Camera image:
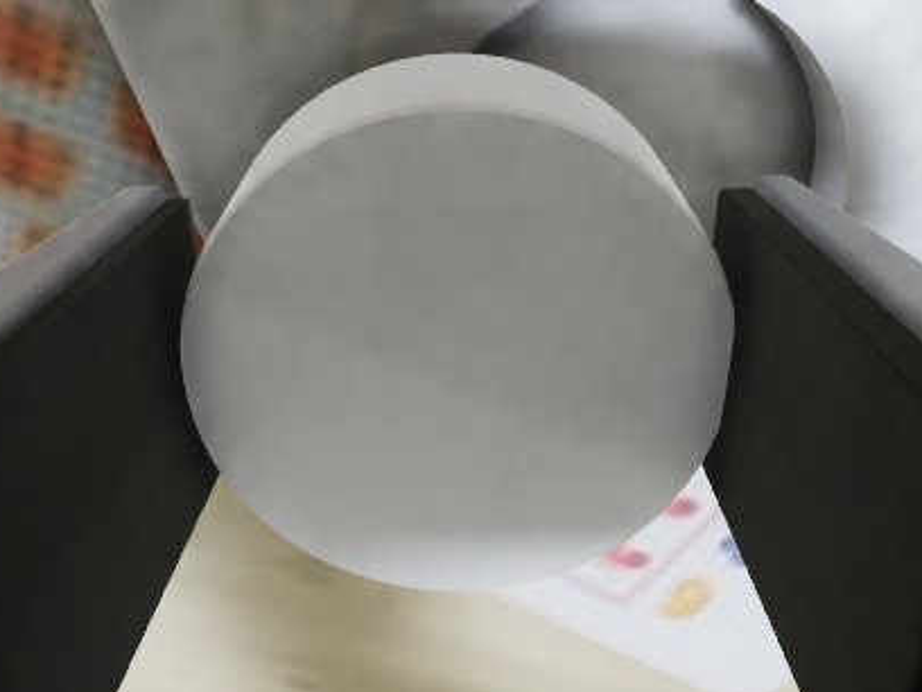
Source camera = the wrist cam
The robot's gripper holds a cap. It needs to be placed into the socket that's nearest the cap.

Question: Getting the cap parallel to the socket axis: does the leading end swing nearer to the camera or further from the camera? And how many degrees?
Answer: Nearer, 1°
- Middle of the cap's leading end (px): (458, 301)
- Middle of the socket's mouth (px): (623, 217)
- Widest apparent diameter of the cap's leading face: 471 px
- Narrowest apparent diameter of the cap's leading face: 432 px
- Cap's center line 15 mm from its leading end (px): (459, 367)
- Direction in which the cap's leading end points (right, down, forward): [-0.02, -0.55, 0.83]
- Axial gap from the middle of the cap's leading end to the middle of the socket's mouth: 15 mm
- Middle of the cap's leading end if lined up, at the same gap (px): (645, 268)
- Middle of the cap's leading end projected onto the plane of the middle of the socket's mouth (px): (457, 247)
